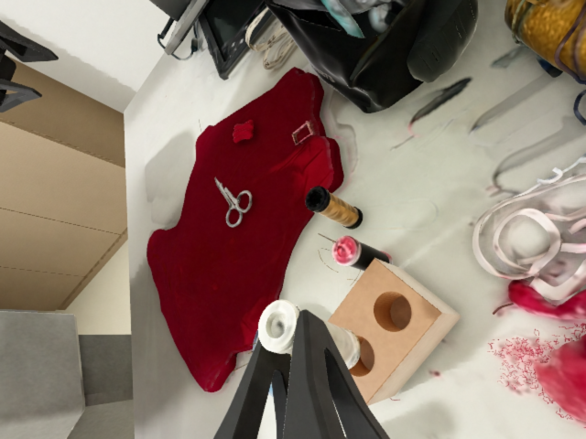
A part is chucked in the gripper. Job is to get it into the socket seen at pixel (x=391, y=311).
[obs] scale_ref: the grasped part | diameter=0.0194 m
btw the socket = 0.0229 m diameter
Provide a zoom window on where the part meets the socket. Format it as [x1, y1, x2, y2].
[230, 219, 450, 439]
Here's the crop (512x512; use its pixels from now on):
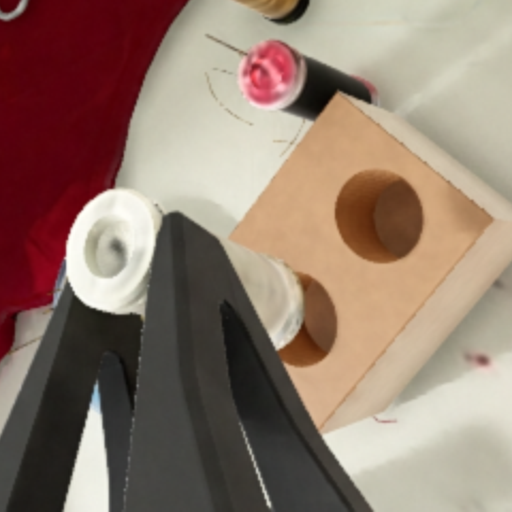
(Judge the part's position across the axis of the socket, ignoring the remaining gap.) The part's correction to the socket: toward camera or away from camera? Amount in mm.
Toward camera, 12.9 mm.
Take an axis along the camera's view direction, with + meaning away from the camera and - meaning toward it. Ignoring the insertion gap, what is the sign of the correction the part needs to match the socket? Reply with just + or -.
-
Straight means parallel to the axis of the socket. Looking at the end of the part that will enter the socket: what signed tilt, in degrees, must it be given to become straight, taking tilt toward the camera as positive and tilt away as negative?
4°
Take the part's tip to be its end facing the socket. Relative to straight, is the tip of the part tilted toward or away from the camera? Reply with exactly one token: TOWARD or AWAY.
AWAY
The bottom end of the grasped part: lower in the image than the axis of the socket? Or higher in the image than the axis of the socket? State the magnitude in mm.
20.0 mm lower
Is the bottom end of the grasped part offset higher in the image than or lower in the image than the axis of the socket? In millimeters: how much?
20.0 mm lower
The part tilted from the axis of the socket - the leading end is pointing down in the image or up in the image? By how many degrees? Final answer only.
11° down
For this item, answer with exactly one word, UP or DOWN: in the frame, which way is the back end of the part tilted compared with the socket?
UP
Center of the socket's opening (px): (377, 215)
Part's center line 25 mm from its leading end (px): (207, 281)
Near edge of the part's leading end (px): (307, 306)
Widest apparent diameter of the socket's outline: 96 px
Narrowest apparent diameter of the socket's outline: 87 px
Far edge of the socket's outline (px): (334, 215)
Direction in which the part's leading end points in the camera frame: [0.56, 0.46, 0.69]
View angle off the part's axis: 28°
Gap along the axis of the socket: 34.4 mm
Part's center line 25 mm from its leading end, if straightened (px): (199, 308)
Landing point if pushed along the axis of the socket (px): (334, 298)
